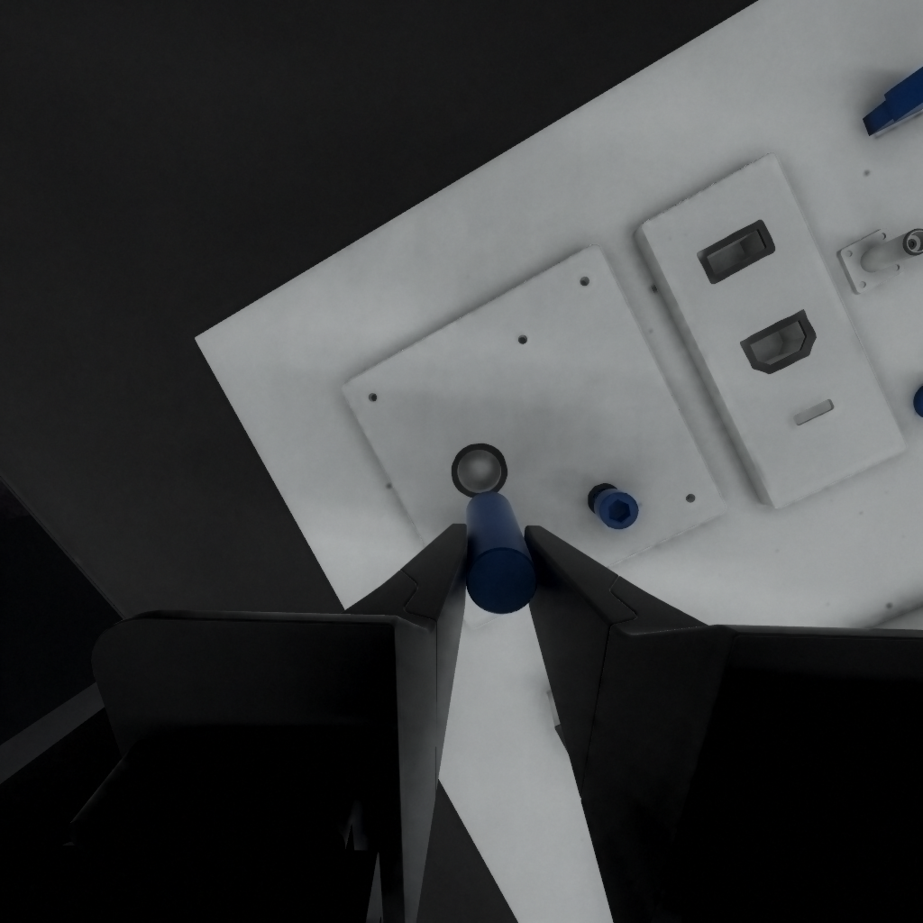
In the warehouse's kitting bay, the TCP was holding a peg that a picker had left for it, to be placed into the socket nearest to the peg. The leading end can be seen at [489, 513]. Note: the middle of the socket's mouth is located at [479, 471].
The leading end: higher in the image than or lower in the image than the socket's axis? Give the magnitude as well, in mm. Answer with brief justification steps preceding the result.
Leading end at [489, 513], socket at [479, 471]
Gap along the axis ≈ 18.6 mm
Pushed straight in, it lands at [488, 502]
Its miss has a component of 31.0 px toward the bottom of the picture
Scale that way ≈ 2.53 px/mm
Offset = 31.0 / 2.53 = 12.3 mm
Final answer: lower, 12.3 mm
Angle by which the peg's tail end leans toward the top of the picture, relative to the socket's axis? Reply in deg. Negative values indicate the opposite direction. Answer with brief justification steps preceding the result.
Leading end at [489, 513]
30 mm back along its center line: [495, 546]
If it were straight, that would be at [489, 538]
The difference has a component of 8.5 px toward the bottom of the picture
At about 3.59 px/mm, that's 8.5 / 3.59 = 2.4 mm
Its tail end leans asin(2.4 / 30) = 5° that way, so its leading end points toward the top of the picture
Final answer: -5
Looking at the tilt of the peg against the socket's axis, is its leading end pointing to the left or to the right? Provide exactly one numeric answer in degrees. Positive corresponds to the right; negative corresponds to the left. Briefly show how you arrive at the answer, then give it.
Leading end at [489, 513]
30 mm back along its center line: [495, 546]
If it were straight, that would be at [489, 538]
The difference has a component of 6.3 px to the right
At about 3.69 px/mm, that's 6.3 / 3.69 = 1.7 mm
Its tail end leans asin(1.7 / 30) = 3° that way, so its leading end points to the left
Final answer: -3
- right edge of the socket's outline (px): [501, 471]
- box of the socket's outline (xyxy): [457, 449, 501, 493]
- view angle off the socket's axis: 7 degrees
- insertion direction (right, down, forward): [0.07, -0.10, 0.99]
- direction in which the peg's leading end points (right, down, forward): [0.01, -0.18, 0.98]
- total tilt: 6 degrees
